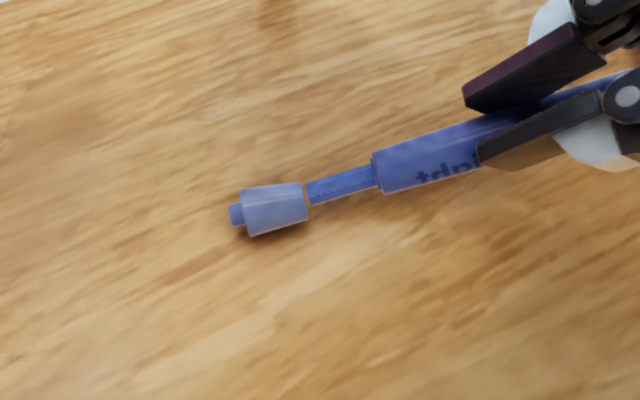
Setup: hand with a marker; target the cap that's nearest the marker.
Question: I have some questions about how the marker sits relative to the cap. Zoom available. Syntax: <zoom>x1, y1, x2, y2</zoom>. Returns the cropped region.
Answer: <zoom>280, 140, 410, 270</zoom>
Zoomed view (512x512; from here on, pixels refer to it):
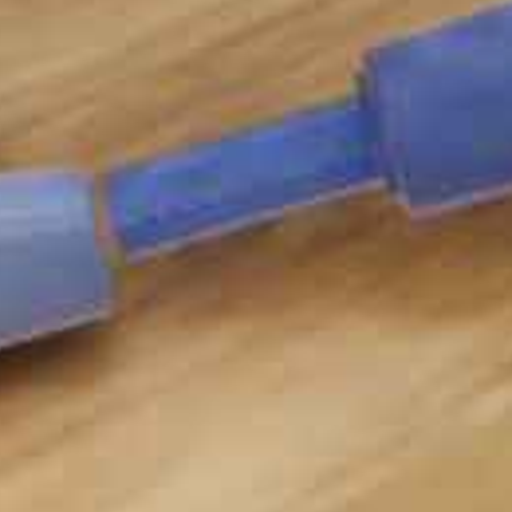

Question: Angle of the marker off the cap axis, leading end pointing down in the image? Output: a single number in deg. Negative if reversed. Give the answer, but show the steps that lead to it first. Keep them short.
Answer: Leading end at [115, 215]
30 mm back along its center line: [421, 121]
If it were straight, that would be at [420, 152]
The difference has a component of 29.1 px up in the image
At about 10.58 px/mm, that's 29.1 / 10.58 = 2.8 mm
Its rear end leans asin(2.8 / 30) = 5° that way, so its leading end points down in the image
Final answer: 5

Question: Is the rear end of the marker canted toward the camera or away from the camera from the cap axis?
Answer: Toward
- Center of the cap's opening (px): [95, 238]
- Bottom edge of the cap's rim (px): [109, 306]
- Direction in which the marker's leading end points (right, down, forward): [-0.95, 0.29, 0.11]
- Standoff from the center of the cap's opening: 2.1 mm
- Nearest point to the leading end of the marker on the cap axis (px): [117, 234]
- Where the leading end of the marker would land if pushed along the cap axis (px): [92, 220]
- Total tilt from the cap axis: 12°
